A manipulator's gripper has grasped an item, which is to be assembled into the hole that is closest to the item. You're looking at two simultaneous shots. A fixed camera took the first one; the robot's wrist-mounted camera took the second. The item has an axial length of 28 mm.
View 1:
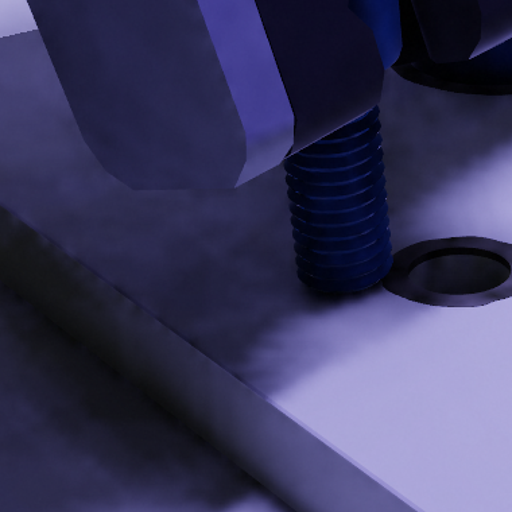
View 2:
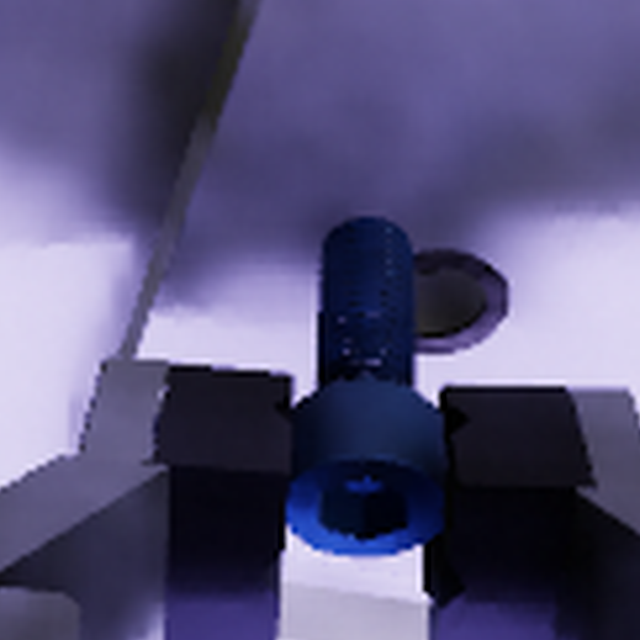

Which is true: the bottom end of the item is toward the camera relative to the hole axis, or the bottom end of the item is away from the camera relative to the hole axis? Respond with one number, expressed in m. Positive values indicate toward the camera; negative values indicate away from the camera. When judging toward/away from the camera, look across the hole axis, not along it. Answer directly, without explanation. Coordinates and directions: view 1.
0.000
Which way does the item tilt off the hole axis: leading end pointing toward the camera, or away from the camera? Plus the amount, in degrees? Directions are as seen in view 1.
Away, 3.4°
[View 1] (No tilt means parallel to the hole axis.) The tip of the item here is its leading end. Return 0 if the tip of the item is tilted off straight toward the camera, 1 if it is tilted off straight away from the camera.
1
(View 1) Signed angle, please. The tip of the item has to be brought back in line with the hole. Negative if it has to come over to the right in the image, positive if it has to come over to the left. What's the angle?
1.5°
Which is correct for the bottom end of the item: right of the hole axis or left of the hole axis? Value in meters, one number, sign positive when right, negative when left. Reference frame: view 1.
-0.010
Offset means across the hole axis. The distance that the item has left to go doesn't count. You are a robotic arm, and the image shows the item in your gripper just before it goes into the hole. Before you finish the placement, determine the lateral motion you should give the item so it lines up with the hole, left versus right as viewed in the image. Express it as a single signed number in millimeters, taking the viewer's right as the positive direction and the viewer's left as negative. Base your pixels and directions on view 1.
+10 mm
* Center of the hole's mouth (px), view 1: (459,270)
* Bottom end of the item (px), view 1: (345,270)
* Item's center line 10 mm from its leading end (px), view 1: (334,166)
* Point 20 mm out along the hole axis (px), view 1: (450,51)
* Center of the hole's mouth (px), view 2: (436,304)
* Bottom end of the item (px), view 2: (367,251)
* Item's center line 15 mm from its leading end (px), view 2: (365,381)
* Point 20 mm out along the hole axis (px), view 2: (458,476)
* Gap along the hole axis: 0.001 m
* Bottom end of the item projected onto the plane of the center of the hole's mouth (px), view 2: (367,246)
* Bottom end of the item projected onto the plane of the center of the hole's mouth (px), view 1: (346,277)
